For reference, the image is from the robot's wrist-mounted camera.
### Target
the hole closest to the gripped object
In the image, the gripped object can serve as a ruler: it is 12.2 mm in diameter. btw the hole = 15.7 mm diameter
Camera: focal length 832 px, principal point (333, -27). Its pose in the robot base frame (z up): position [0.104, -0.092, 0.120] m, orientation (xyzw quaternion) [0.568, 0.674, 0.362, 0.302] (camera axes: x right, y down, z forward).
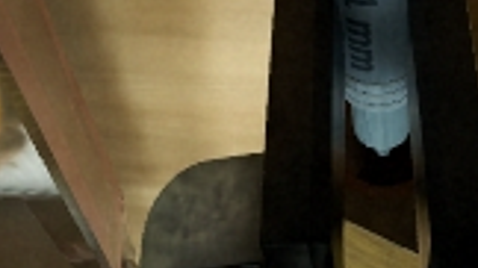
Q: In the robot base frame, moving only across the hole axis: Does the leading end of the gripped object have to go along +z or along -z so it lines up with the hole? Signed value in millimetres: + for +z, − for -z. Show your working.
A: Move right ≈ 0.2 mm, along [-0.24, 0.97, -0.02]
Move farther from the camera ≈ 2.9 mm, along [0.00, -0.02, -1.00]
z: 0.2 × -0.02 + 2.9 × -1.0 = -2.9 mm
So: -2.9

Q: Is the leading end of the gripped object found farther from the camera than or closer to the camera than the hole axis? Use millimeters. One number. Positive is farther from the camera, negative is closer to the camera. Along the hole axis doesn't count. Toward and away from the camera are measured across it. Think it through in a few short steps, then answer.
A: Leading end at (383, 151), hole at (384, 140)
Gap along the axis ≈ 2.6 mm
Pushed straight in, it lands at (384, 157)
Its miss has a component of 16.6 px closer to the camera
Scale that way ≈ 5.72 px/mm
Offset = 16.6 / 5.72 = 2.9 mm
So: -2.9

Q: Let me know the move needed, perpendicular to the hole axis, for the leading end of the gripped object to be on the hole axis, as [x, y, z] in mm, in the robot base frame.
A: [0.0, 0.1, -2.9]

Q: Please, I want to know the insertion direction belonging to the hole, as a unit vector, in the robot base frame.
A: [0.97, 0.24, 0.00]

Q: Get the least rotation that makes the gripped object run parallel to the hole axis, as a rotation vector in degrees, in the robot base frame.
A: [-1, 5, 0]

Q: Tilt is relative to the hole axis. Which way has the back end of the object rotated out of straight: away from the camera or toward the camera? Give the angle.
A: Away from the camera, 5°

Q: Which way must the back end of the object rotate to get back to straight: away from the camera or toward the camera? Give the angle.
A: Toward the camera, 5°

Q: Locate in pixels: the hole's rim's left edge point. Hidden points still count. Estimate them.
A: (337, 143)

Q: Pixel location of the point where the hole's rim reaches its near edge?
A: (387, 186)

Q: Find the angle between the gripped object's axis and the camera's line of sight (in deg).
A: 27

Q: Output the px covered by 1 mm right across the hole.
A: 6.0

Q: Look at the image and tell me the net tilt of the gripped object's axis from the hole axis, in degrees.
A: 5
